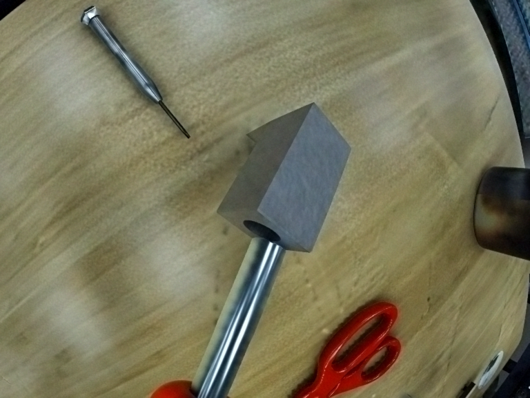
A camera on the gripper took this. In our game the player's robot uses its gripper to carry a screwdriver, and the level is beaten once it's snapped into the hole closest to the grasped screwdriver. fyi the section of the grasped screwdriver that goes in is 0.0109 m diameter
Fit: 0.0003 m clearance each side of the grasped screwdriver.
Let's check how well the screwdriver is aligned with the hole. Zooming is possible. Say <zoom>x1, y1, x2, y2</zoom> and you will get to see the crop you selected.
<zoom>160, 210, 340, 390</zoom>
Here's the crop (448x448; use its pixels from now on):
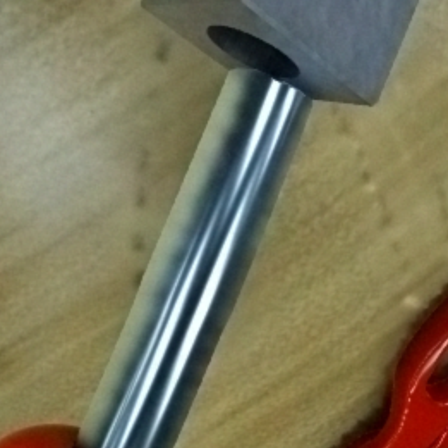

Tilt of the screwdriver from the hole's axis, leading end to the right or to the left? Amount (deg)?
left, 4 deg

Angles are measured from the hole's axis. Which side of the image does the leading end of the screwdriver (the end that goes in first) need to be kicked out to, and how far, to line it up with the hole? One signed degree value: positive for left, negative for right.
-4°

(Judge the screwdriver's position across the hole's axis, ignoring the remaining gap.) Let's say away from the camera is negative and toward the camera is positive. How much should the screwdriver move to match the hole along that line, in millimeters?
+5.9 mm

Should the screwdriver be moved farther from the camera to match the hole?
No
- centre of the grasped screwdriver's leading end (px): (272, 85)
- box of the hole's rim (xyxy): [206, 25, 300, 78]
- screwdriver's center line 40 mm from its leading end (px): (142, 397)
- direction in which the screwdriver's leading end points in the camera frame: [0.37, -0.85, 0.38]
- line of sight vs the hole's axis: 74 deg
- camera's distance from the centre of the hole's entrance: 7.6 cm

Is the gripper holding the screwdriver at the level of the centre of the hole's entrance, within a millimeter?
yes
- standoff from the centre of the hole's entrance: 0.9 mm
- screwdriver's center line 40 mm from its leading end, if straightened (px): (119, 388)
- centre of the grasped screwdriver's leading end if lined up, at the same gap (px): (249, 59)
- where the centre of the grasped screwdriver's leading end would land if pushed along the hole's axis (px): (275, 79)
